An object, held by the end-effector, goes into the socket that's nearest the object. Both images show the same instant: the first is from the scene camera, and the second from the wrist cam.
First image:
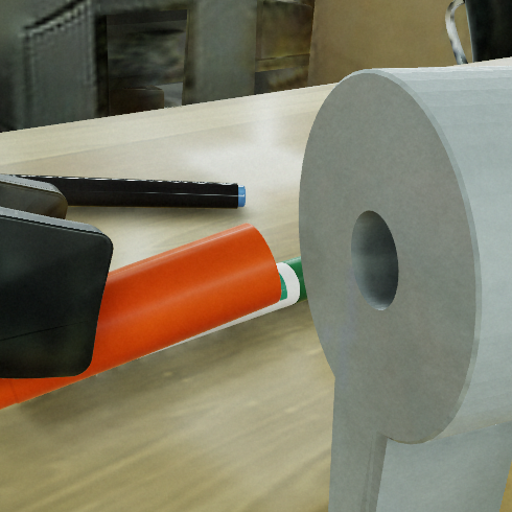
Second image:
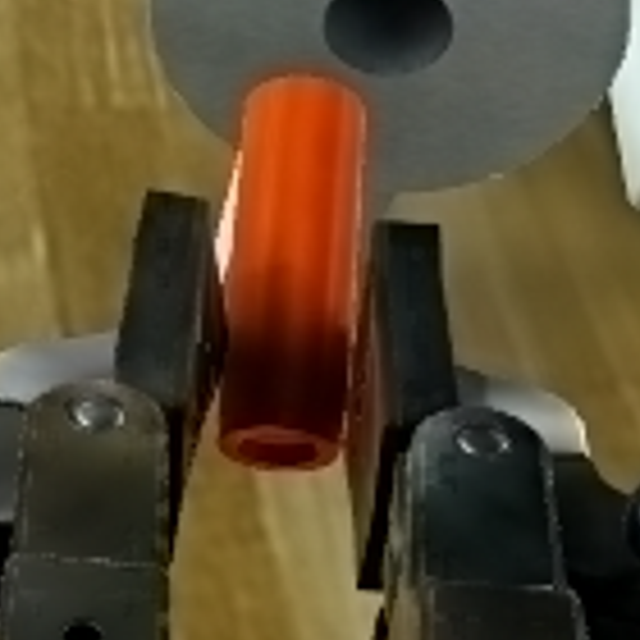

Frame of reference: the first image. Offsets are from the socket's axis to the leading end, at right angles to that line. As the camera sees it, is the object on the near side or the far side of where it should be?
the far side
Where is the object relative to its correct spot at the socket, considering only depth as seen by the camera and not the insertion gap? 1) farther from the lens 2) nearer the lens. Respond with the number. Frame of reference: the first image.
1
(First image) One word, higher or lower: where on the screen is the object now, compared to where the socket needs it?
higher
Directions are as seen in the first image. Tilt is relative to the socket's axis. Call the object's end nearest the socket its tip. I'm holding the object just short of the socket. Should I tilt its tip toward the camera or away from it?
Away from the camera.
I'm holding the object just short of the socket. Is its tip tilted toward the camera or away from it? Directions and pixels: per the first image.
Toward the camera.
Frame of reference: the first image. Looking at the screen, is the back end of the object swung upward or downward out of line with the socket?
downward
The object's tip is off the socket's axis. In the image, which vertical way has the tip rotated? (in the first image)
Up
